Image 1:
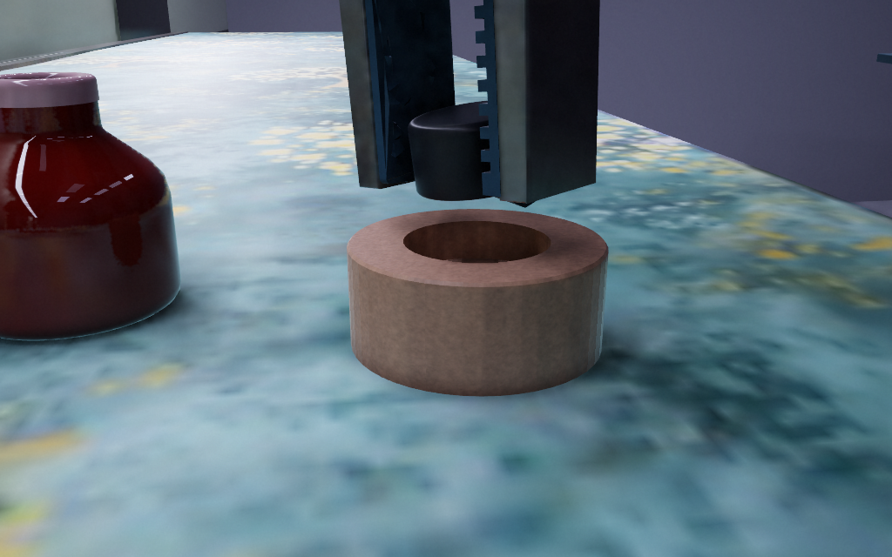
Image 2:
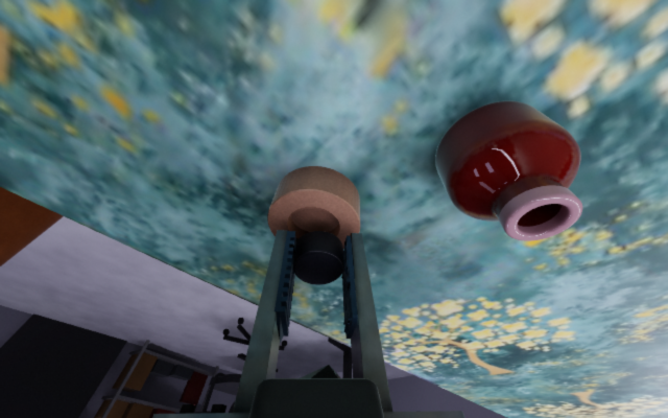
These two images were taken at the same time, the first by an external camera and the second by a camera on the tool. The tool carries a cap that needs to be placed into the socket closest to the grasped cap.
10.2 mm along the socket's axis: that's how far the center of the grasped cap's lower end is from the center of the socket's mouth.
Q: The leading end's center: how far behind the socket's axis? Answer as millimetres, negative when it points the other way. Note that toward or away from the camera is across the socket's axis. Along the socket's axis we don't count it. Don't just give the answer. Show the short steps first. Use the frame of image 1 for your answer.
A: Image 1: leading end at (479, 181), socket at (476, 240)
Image 2: leading end at (319, 249), socket at (313, 226)
Let g be the gap along the axis, d the offset away from image 1's camera, and s the offset to the right in image 1
s ≈ 0.5 mm
In image 1 it looks 11.9 mm out along the axis: 0.96 g + 0.28 d = 11.9
In image 2 it looks 4.9 mm across the axis (right is positive): 0.7 d - 0.72 s = 4.9
Solving: g = 10.2 mm, d = 7.5 mm
So: 7.5
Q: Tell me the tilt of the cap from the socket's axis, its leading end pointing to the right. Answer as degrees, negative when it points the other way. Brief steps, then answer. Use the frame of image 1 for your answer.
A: Leading end at (479, 181)
10 mm back along its center line: (473, 132)
If it were straight, that would be at (480, 131)
The difference has a component of 7.6 px to the left
At about 5.07 px/mm, that's 7.6 / 5.07 = 1.5 mm
Its tail end leans asin(1.5 / 10) = 9° that way, so its leading end points to the right
So: 9
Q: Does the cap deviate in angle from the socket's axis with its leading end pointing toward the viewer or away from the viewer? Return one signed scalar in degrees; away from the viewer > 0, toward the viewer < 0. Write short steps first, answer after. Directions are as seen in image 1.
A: Leading end at (479, 181)
10 mm back along its center line: (473, 132)
If it were straight, that would be at (480, 131)
The difference has a component of 0.4 px toward the viewer
At about 0.77 px/mm, that's 0.4 / 0.77 = 0.5 mm
Its tail end leans asin(0.5 / 10) = 3° that way, so its leading end points away from the viewer
So: 3
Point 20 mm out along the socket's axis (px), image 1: (478, 138)
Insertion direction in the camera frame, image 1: [0.00, 0.94, 0.33]
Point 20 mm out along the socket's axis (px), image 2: (308, 256)
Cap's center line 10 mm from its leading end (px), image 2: (318, 263)
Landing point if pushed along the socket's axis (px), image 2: (321, 234)
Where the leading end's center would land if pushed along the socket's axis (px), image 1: (479, 229)
